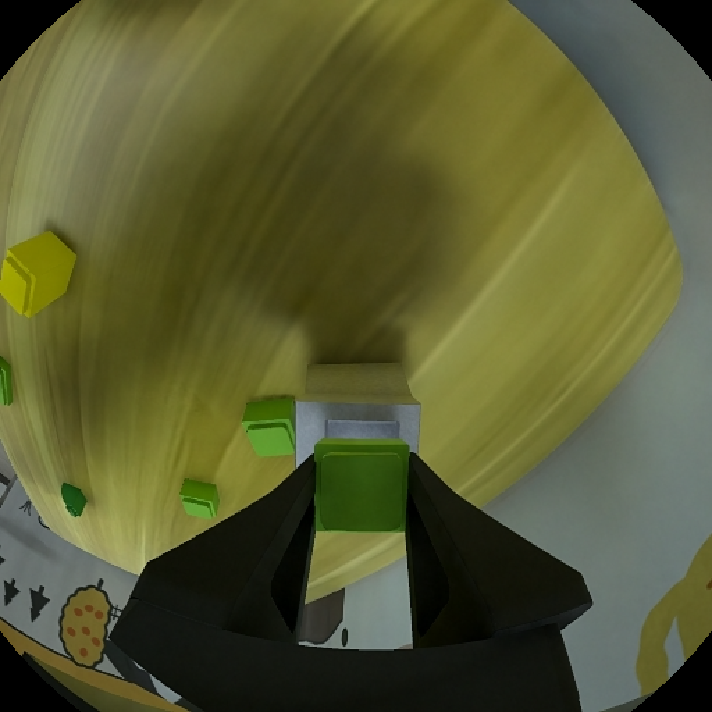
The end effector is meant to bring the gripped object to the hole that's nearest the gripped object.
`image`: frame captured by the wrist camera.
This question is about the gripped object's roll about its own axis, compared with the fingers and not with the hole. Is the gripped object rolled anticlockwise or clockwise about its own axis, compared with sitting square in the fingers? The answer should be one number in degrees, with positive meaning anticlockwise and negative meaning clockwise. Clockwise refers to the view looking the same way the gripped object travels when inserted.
1
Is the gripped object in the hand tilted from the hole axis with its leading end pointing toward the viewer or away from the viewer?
away
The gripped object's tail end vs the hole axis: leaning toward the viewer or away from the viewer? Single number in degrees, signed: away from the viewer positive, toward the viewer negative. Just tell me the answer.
-10
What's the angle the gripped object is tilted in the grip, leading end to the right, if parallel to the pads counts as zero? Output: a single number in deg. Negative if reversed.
0
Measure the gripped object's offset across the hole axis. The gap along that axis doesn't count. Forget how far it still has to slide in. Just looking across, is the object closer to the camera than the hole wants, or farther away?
farther away
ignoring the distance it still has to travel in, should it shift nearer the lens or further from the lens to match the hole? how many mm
nearer the lens, 2.0 mm
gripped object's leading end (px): (361, 478)
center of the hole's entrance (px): (361, 456)
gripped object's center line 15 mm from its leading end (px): (361, 487)
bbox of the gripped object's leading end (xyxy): [321, 437, 402, 514]
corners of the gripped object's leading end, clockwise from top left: (321, 437), (402, 438), (400, 514), (321, 514)
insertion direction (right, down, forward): [0.02, -0.01, 1.00]
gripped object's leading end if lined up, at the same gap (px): (361, 473)
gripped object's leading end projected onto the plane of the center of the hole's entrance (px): (361, 460)
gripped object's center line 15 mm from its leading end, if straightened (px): (361, 494)
